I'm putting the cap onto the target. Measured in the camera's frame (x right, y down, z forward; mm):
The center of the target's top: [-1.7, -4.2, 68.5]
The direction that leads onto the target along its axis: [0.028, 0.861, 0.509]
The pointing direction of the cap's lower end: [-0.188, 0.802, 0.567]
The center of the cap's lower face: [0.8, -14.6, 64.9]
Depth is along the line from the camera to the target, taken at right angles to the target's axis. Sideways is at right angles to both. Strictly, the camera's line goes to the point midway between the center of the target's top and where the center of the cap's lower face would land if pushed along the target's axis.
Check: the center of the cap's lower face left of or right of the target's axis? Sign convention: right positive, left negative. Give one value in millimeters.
2.9
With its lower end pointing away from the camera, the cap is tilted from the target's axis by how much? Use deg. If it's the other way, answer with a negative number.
5
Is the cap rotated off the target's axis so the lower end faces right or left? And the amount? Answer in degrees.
left, 12°
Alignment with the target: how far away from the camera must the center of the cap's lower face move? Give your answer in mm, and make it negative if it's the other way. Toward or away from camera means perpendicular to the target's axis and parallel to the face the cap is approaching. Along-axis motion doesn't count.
-2.2
